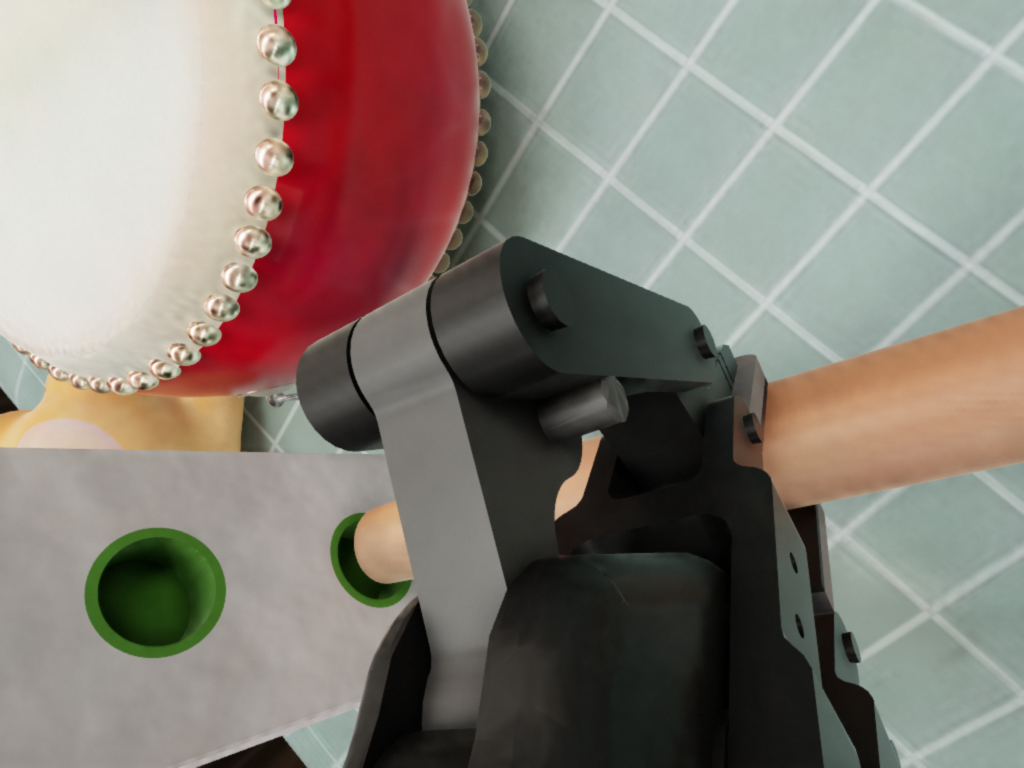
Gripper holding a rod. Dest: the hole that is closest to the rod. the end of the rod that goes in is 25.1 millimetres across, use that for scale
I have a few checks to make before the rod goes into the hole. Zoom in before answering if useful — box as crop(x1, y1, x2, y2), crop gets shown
crop(340, 330, 710, 700)
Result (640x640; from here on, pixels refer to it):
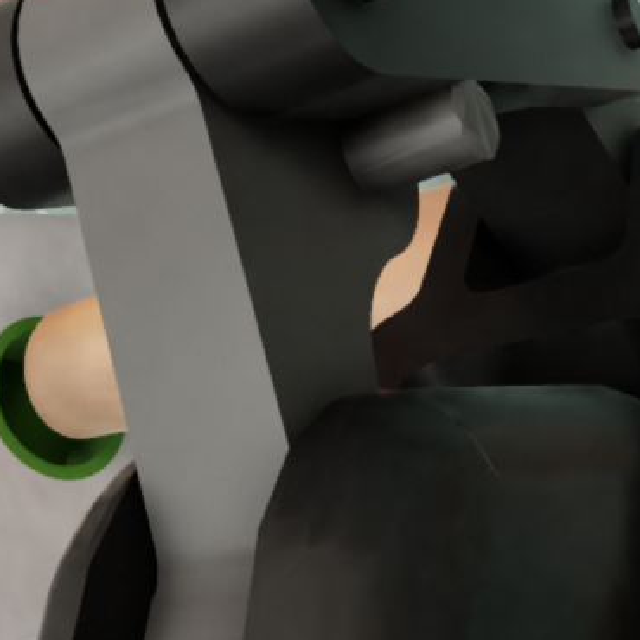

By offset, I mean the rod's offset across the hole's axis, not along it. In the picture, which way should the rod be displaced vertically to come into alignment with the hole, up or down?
Down

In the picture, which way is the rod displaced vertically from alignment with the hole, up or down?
Up

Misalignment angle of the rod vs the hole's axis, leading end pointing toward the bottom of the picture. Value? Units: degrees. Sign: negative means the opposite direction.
-14

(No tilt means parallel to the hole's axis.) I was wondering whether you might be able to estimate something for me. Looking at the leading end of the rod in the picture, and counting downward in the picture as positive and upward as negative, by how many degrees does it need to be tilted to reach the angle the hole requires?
+14°
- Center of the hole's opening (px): (58, 395)
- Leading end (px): (67, 373)
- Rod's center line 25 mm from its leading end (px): (164, 348)
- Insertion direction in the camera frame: [-0.70, 0.52, 0.49]
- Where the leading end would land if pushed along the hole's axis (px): (55, 381)
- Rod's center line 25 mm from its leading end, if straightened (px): (150, 317)
